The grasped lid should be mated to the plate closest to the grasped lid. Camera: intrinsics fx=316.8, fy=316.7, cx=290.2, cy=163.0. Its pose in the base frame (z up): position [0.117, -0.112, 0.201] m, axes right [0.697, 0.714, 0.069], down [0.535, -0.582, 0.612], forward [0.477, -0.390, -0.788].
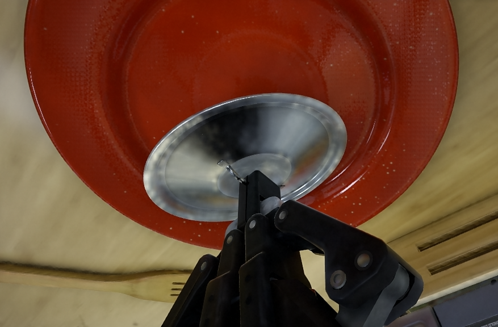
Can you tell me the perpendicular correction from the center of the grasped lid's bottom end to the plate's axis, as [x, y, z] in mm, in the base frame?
[-6.8, 11.2, 0.0]
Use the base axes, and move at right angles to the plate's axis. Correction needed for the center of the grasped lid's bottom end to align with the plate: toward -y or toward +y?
+y
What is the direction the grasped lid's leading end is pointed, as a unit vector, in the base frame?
[-0.39, 0.03, -0.92]
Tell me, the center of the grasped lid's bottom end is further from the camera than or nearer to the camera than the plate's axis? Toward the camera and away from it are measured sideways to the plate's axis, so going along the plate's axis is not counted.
Further
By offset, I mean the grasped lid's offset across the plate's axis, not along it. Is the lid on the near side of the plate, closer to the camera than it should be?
No
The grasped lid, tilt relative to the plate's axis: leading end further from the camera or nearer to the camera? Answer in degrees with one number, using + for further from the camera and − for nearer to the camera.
-16
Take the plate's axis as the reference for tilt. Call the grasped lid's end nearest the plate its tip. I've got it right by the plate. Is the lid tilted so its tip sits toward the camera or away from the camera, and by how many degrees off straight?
Tip toward the camera, 16°
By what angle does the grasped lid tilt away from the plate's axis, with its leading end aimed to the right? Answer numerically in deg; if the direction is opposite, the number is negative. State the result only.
-16
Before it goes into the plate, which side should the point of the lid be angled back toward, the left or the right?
It should be angled back toward the right.
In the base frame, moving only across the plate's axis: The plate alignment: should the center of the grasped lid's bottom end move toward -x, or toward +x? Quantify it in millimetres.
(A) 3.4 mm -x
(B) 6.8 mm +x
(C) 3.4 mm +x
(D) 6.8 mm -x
D
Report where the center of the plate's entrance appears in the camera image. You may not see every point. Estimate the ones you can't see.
(255, 129)
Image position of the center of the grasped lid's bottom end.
(251, 165)
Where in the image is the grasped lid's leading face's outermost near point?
(262, 98)
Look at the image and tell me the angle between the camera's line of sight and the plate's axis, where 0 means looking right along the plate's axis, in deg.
32
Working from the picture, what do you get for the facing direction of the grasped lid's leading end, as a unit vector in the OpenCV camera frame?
[-0.31, -0.79, 0.53]
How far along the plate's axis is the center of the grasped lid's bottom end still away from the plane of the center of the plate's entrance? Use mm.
20.8 mm
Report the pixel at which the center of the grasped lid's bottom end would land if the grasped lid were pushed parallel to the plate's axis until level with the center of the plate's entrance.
(252, 145)
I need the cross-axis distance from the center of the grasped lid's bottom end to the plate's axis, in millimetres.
13.1
